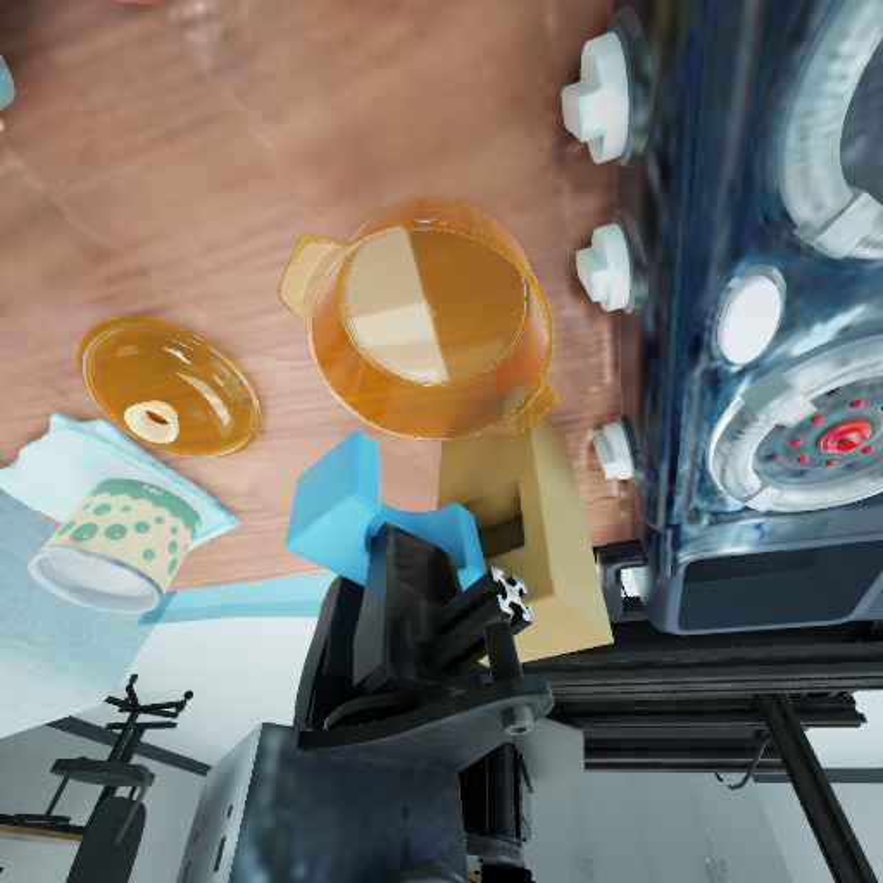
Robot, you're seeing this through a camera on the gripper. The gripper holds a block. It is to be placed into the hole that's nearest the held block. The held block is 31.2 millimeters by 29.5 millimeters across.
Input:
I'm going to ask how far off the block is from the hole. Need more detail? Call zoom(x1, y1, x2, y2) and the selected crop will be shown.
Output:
zoom(250, 390, 570, 710)
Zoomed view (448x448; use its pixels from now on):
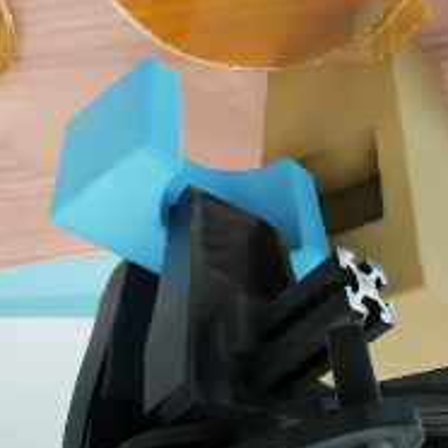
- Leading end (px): (281, 243)
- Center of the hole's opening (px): (329, 188)
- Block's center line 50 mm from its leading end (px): (146, 162)
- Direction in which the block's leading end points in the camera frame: [0.64, 0.54, 0.55]
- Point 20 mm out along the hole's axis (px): (286, 152)

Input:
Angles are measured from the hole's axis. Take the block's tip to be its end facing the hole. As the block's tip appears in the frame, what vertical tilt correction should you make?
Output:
Tip tilted down

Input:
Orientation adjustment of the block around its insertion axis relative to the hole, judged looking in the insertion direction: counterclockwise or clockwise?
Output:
clockwise

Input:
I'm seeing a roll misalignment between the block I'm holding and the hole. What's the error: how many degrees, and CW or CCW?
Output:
10° CCW

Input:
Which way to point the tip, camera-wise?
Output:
Toward the camera.
